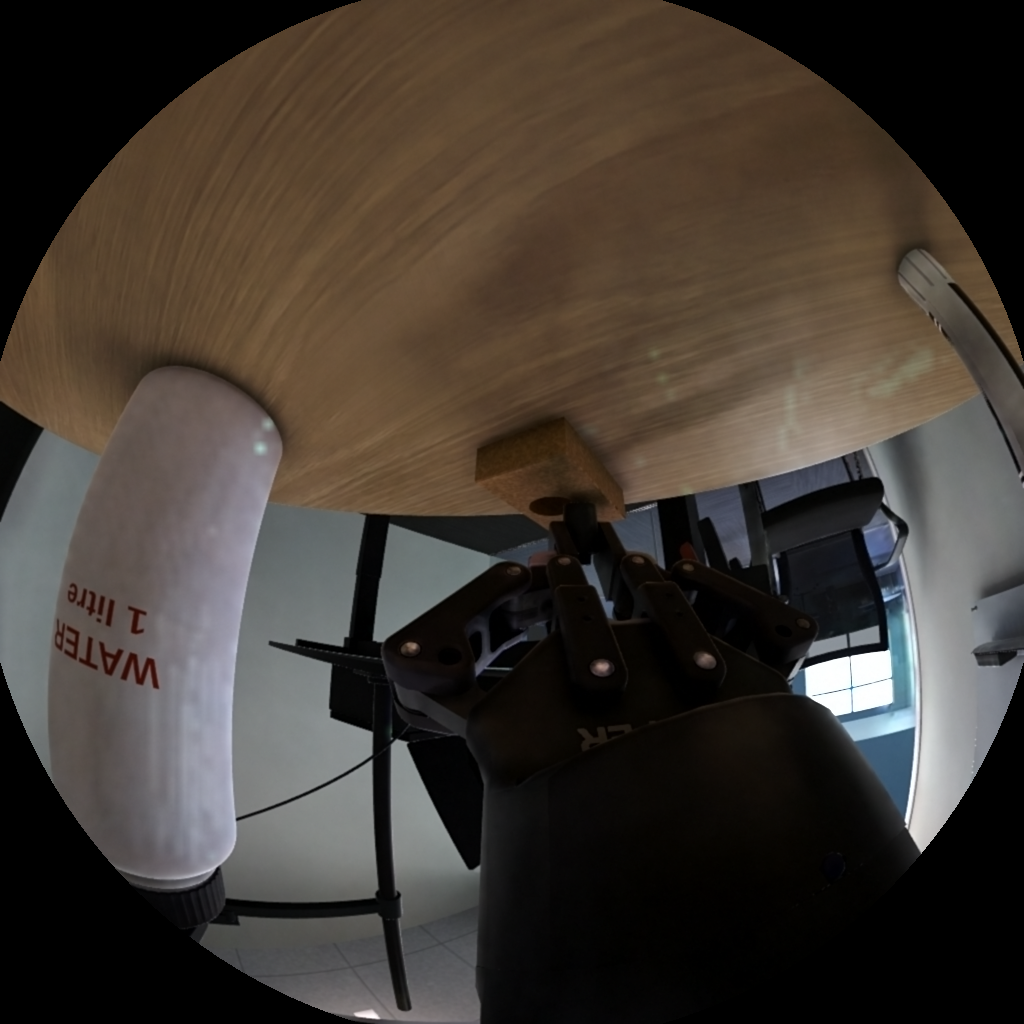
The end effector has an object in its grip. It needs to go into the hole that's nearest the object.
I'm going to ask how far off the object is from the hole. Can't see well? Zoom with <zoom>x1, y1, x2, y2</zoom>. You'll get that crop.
<zoom>480, 430, 670, 620</zoom>
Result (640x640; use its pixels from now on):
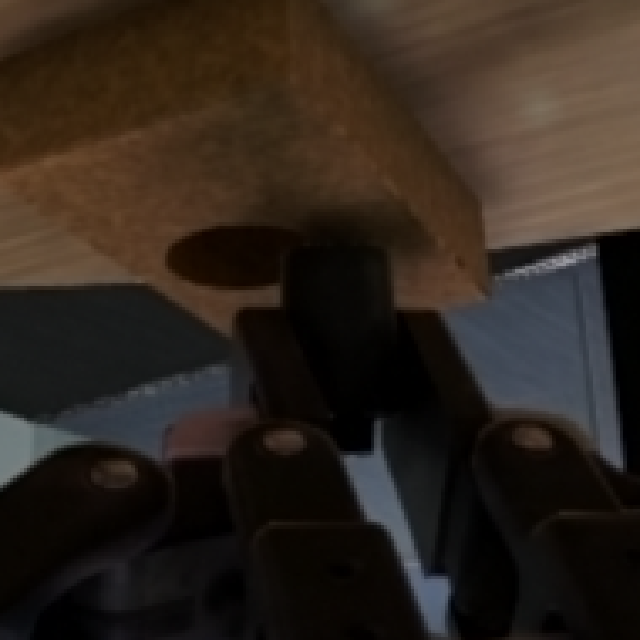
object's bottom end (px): [335, 252]
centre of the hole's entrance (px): [241, 258]
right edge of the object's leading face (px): [390, 251]
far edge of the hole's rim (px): [245, 290]
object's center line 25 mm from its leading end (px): [338, 430]
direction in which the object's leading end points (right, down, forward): [0.01, -0.99, 0.17]
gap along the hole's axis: 3 mm
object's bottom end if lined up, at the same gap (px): [242, 278]
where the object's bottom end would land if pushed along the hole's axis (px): [334, 233]
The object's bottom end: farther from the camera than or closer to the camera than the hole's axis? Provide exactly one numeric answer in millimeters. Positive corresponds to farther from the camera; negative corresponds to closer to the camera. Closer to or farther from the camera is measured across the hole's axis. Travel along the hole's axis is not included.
-7
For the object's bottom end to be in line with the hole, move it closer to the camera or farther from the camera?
farther
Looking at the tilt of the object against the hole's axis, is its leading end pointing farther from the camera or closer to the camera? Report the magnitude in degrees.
closer, 14°
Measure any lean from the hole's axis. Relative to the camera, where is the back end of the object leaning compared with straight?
Away from the camera
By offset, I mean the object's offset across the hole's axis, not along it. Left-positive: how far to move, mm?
14 mm
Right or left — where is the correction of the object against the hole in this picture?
Left
